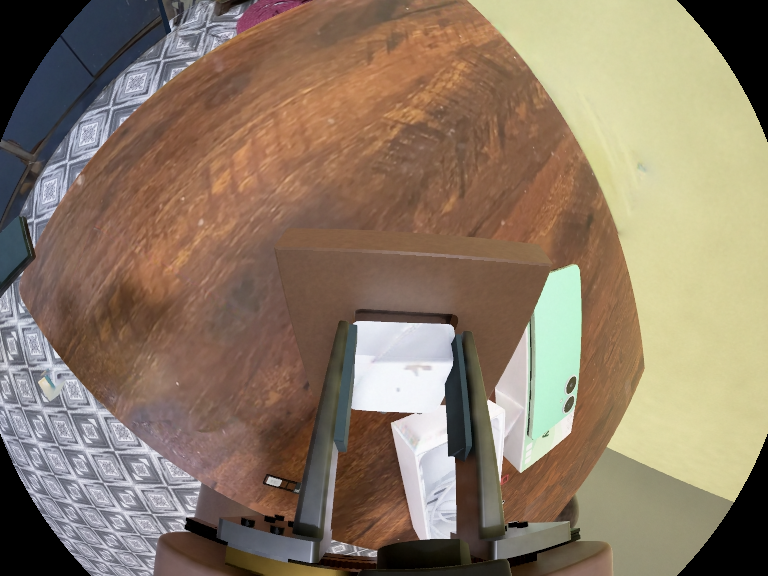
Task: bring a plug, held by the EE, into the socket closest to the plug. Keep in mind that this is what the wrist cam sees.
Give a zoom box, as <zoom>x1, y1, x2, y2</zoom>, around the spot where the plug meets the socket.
<zoom>280, 200, 520, 440</zoom>
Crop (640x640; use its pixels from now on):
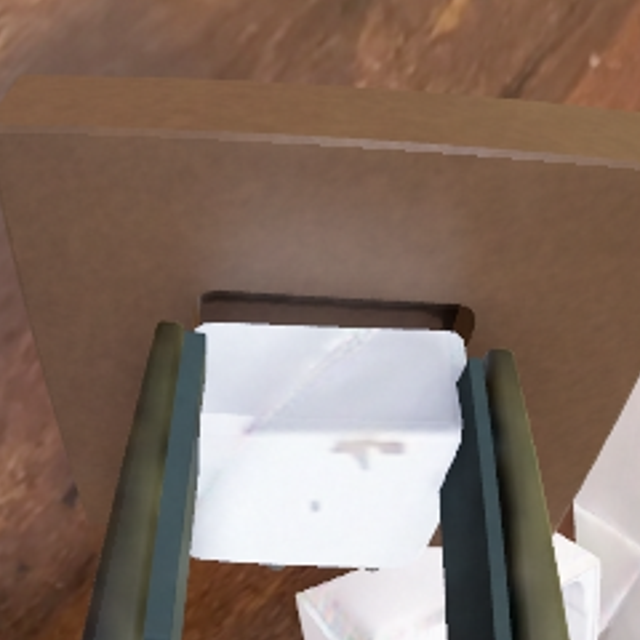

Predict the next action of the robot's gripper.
It's lined up and straight, so push it straight in.

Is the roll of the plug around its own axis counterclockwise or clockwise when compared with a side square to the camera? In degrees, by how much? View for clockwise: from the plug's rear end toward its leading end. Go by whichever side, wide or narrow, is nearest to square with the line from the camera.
clockwise, 1.0°
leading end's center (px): [316, 404]
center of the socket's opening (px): [319, 391]
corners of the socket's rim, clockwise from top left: [177, 287], [478, 305], [431, 470], [192, 456]
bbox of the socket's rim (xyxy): [177, 287, 478, 470]
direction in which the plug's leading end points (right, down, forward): [0.06, -0.61, 0.79]
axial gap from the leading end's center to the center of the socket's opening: 3 mm
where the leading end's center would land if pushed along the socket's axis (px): [316, 393]
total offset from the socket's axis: 1 mm
